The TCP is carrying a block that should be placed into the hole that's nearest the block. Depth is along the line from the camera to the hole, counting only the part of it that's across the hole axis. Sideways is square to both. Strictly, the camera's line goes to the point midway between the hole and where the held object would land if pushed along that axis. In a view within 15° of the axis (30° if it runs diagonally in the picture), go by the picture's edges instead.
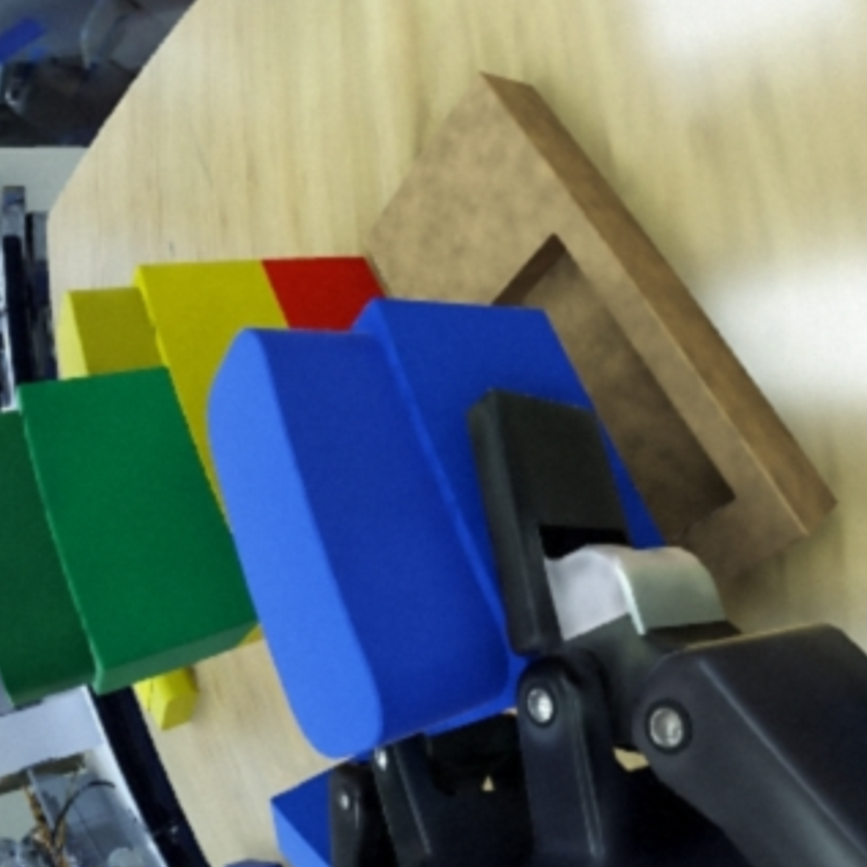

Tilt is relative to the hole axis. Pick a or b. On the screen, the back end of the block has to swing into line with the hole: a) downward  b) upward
a
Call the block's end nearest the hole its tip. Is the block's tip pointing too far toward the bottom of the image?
Yes
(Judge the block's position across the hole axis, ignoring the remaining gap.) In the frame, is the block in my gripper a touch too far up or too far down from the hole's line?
down
